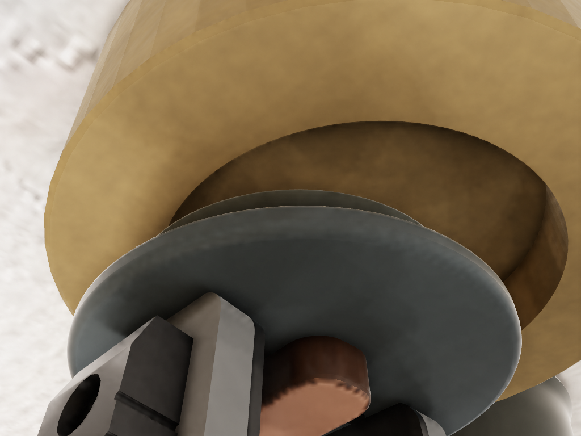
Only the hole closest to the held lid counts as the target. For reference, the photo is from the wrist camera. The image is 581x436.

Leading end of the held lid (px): x=293, y=307
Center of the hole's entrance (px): x=360, y=283
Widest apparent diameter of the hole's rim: 409 px
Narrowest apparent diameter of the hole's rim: 265 px
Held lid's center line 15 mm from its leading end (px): x=296, y=397
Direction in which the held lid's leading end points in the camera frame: [-0.03, -0.71, 0.70]
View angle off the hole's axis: 51 deg
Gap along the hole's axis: 8.5 mm
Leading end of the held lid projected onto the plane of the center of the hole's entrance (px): x=292, y=264
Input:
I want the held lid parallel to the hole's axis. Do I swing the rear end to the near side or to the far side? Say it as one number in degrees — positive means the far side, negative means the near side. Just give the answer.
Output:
-1
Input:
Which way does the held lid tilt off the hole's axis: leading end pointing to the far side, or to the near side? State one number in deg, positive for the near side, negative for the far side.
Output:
1
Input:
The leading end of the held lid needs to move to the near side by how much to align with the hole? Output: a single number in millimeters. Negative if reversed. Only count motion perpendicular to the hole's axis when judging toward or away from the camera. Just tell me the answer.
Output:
-5.8
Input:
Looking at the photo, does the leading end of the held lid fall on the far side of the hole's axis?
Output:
No
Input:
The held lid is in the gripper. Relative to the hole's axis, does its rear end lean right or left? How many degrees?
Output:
Right, 1 deg
